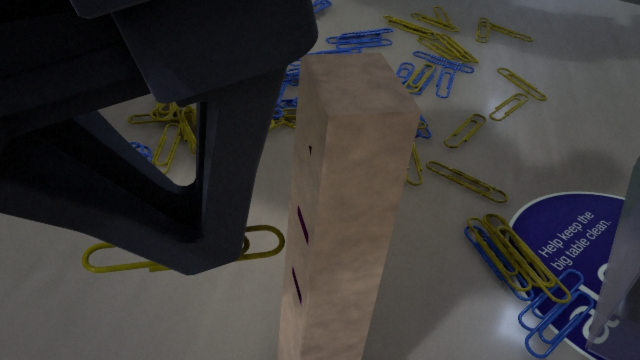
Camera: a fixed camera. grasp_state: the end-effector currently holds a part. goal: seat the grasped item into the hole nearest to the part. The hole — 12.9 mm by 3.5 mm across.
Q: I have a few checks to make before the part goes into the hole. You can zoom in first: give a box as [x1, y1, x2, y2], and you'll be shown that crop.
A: [210, 170, 320, 280]
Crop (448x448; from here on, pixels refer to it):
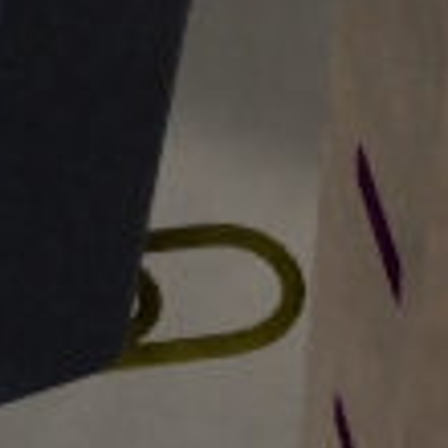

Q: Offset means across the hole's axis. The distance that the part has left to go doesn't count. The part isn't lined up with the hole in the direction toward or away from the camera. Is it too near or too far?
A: Too far

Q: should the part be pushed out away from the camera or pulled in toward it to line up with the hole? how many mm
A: pulled in toward the camera, 2 mm

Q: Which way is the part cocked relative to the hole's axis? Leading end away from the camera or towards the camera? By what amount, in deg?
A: Away, 1°

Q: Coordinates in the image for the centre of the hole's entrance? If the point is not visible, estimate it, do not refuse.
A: (378, 221)

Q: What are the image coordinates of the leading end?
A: (303, 278)

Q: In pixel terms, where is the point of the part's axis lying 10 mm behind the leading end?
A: (151, 296)

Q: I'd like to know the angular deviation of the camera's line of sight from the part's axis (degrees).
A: 79°

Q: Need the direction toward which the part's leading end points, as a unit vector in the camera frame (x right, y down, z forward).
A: [0.96, -0.09, 0.26]

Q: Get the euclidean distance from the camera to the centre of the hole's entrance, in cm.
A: 14.8 cm

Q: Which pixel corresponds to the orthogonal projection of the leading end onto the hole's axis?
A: (304, 228)

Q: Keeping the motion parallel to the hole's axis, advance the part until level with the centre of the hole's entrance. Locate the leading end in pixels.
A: (376, 270)

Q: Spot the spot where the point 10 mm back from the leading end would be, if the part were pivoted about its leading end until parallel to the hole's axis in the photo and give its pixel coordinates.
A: (150, 295)
